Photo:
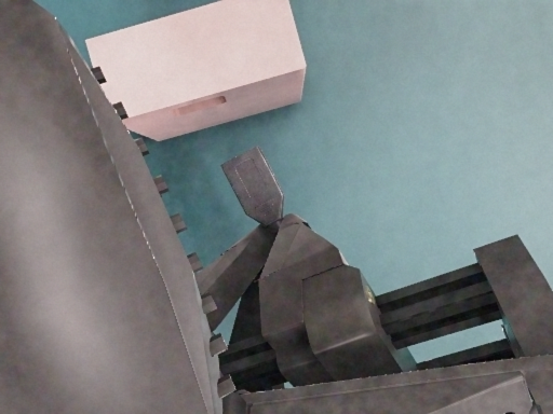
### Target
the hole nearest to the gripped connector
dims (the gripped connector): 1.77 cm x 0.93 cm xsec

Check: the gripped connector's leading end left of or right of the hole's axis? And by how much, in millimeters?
Right, 11 mm
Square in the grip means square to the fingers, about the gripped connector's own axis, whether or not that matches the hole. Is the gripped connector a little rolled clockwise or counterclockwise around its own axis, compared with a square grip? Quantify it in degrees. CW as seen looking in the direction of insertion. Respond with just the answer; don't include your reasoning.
Clockwise, 15°
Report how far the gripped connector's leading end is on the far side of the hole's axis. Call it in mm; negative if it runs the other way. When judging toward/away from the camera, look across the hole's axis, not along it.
4
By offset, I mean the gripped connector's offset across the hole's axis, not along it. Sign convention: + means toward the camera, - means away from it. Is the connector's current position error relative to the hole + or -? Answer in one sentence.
The error is -.
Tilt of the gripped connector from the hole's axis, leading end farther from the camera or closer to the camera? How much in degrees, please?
0°
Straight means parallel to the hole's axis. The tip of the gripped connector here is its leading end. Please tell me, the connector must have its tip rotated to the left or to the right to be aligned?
To the right.
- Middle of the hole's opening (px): (198, 106)
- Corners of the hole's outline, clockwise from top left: (167, 110), (223, 95), (227, 102), (176, 116)
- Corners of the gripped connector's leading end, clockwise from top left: (219, 164), (258, 144), (259, 146), (222, 165)
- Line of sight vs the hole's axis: 77°
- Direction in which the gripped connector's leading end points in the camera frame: [-0.46, -0.89, -0.04]
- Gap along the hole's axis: 22 mm
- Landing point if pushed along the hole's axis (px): (225, 101)
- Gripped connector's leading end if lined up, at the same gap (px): (214, 161)
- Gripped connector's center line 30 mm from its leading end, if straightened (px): (259, 225)
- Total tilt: 12°
